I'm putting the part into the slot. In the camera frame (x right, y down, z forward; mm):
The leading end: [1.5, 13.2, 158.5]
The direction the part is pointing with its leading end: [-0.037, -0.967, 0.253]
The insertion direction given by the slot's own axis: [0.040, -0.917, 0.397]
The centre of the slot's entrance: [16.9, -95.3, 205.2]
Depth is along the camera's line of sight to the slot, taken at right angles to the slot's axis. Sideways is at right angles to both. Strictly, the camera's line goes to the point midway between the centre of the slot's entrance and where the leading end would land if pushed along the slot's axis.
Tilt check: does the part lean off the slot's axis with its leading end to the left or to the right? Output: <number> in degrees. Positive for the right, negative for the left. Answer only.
-4
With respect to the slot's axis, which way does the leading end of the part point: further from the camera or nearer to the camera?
Nearer
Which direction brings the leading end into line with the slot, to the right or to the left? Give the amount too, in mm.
Right, 10.7 mm
